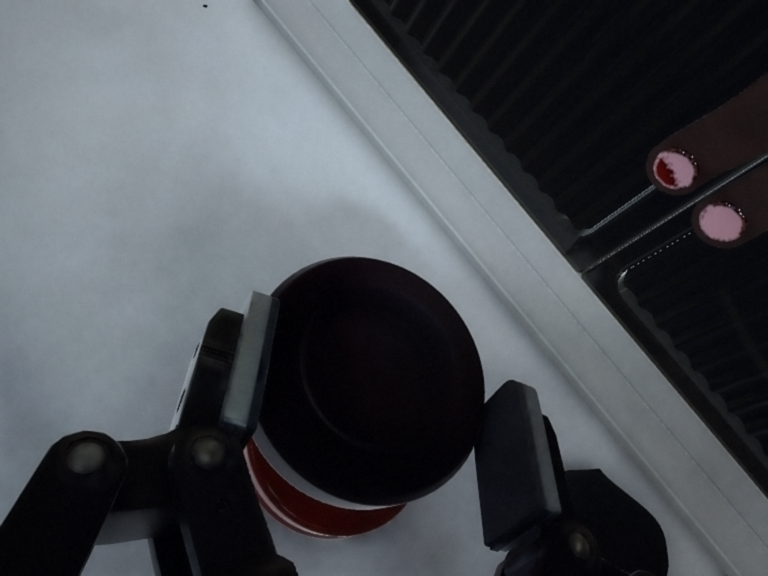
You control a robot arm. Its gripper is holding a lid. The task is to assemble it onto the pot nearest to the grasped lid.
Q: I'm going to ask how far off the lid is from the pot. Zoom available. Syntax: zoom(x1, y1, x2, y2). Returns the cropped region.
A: zoom(130, 116, 590, 576)
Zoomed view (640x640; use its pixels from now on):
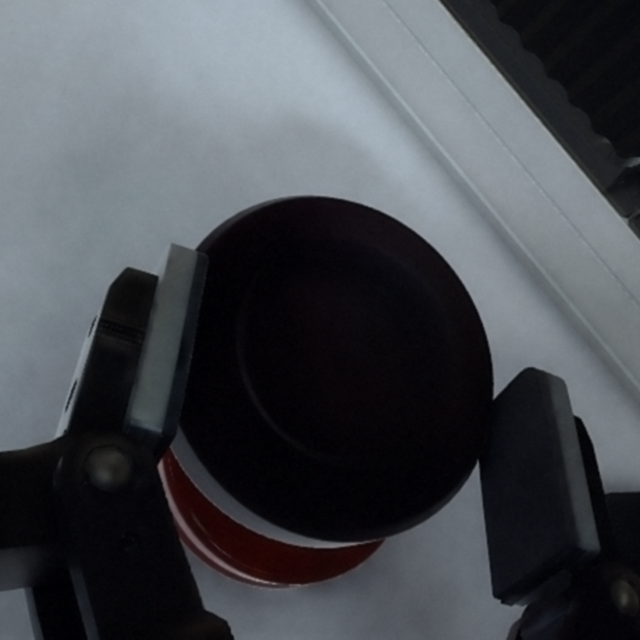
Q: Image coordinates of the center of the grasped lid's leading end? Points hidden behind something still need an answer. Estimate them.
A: (315, 373)
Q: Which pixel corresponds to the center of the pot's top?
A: (297, 439)
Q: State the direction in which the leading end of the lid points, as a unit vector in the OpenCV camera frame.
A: [-0.42, 0.41, 0.81]
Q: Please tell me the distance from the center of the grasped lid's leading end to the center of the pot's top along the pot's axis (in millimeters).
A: 41.3 mm
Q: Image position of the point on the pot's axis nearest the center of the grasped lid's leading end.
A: (374, 391)
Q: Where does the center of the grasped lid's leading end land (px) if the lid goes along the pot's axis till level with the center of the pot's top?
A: (245, 425)
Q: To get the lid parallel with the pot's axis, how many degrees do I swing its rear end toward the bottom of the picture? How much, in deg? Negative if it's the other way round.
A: -1
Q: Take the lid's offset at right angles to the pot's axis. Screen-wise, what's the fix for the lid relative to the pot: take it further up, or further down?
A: Take it further down on the screen.
